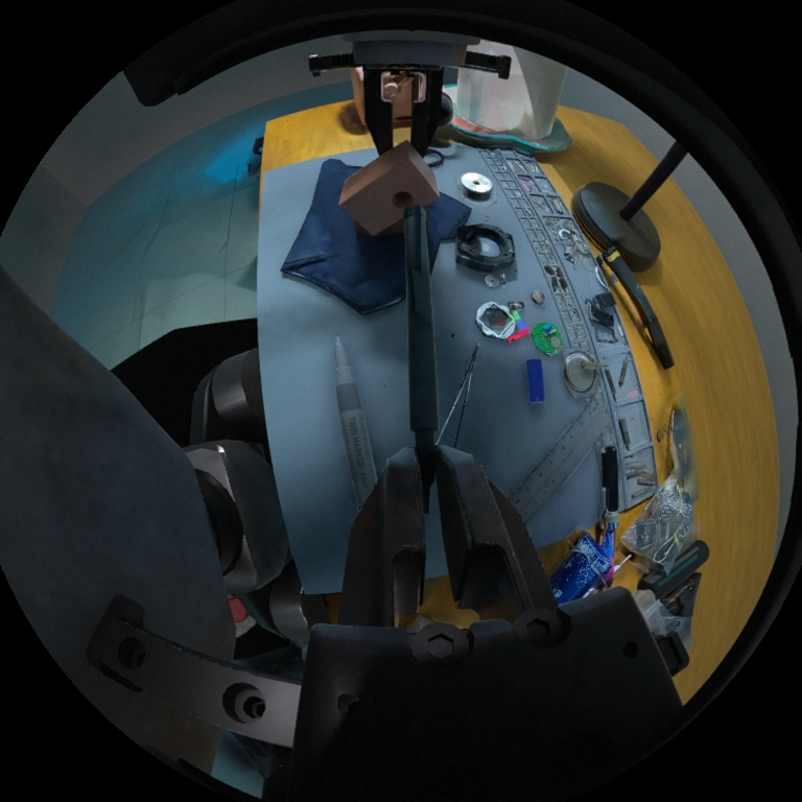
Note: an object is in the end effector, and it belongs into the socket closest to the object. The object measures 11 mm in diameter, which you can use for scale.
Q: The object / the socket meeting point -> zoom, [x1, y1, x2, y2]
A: [360, 150, 480, 270]
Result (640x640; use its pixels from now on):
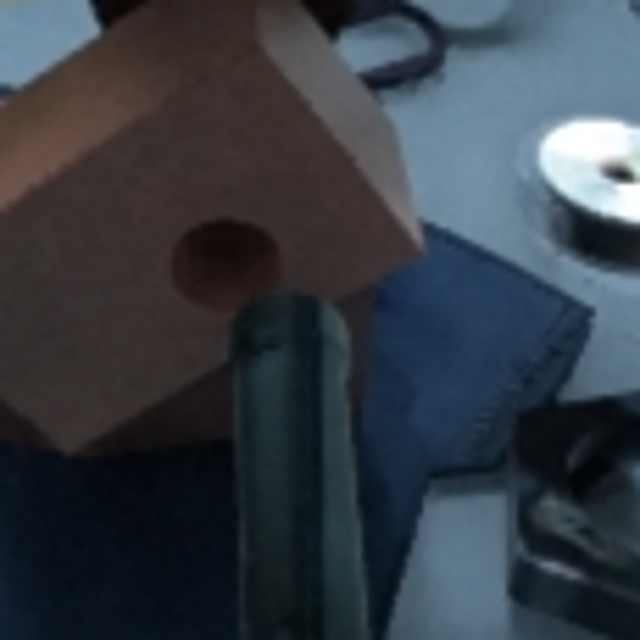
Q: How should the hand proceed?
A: Swing the object's rear end 8 degrees to the near side, pivoting on its leading end. Shift the object 5.4 mm left and 3.2 mm to the far side. Then slide it straight in.
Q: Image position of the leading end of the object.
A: (286, 328)
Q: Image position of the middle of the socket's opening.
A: (226, 266)
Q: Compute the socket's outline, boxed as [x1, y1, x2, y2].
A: [167, 218, 285, 312]
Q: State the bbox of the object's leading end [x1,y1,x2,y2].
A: [226, 284, 346, 369]
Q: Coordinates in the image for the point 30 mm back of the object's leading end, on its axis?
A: (300, 553)
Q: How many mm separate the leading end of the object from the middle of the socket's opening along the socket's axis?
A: 18.4 mm
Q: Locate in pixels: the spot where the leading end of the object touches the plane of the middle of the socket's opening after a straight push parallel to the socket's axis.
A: (278, 238)
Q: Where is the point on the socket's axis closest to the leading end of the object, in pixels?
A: (230, 357)
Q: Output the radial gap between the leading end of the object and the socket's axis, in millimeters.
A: 6.3 mm
